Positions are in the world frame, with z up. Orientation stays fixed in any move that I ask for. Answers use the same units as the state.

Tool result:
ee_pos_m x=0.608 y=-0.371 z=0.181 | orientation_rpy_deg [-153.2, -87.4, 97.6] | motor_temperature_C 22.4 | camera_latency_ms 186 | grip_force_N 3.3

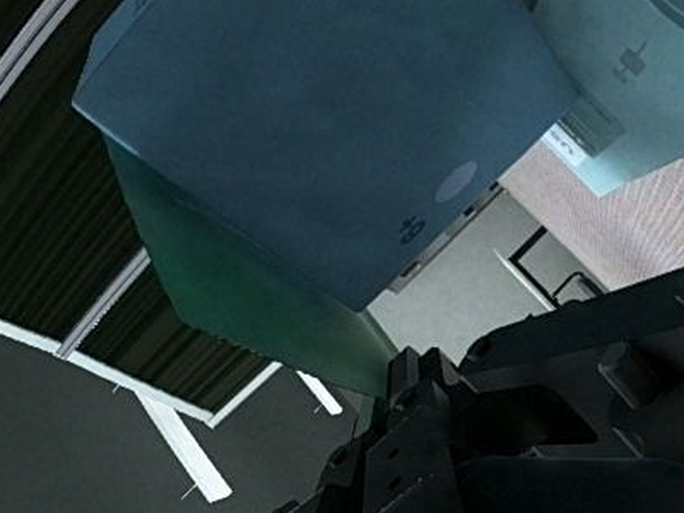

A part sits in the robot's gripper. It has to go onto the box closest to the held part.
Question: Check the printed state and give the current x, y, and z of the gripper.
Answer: x=0.608 y=-0.371 z=0.181
